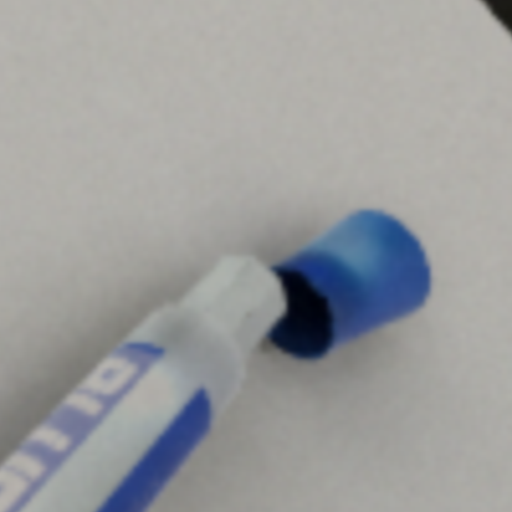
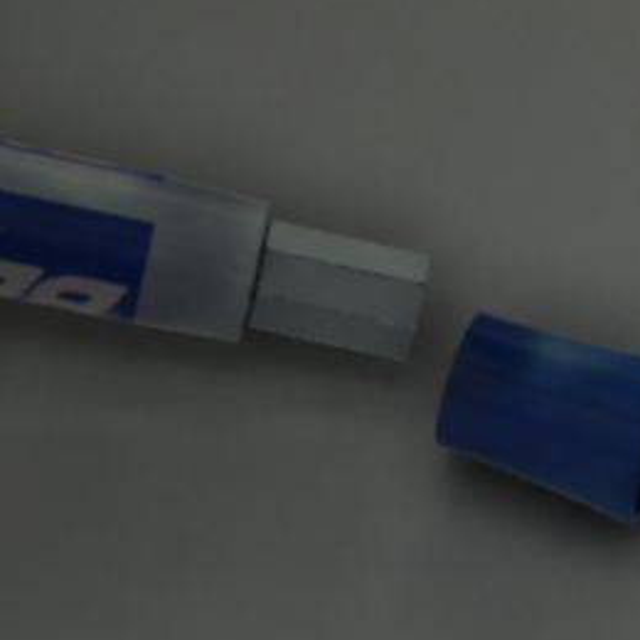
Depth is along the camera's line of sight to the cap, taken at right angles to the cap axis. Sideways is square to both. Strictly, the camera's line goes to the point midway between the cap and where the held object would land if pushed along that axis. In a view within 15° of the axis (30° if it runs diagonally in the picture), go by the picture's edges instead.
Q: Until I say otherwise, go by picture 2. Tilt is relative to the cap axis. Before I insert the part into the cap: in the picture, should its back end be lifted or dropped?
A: Lifted

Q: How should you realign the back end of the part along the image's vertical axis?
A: Tilt it up

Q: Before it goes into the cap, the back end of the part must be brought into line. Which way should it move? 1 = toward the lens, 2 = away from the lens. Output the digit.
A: 2

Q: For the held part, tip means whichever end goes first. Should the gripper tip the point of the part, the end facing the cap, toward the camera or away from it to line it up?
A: Toward the camera

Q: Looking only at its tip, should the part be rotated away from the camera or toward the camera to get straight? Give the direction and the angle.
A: Toward the camera, 14°

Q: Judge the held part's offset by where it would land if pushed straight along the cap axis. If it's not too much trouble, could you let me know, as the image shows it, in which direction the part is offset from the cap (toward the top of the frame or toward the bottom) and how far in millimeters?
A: Toward the top of the frame, 6.1 mm

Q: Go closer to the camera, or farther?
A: Closer.

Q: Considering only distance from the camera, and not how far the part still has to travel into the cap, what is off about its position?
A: It is too far from the camera

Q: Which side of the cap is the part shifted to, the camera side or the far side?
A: The far side, 1.9 mm.
